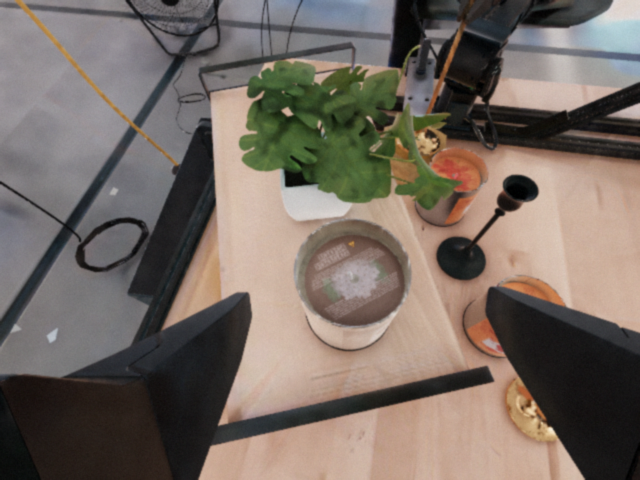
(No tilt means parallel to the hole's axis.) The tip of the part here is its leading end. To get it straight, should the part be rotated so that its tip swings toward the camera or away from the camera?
Away from the camera
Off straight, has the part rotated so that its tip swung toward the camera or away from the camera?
Toward the camera
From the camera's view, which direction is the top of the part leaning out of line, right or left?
Right
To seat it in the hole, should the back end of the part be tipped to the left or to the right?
left
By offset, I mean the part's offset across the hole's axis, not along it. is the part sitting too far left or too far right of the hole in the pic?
too far right
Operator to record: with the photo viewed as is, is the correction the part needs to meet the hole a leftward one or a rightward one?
Leftward
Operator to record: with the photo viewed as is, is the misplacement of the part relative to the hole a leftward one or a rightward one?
Rightward
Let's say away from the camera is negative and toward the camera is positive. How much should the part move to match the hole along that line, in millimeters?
-7.7 mm
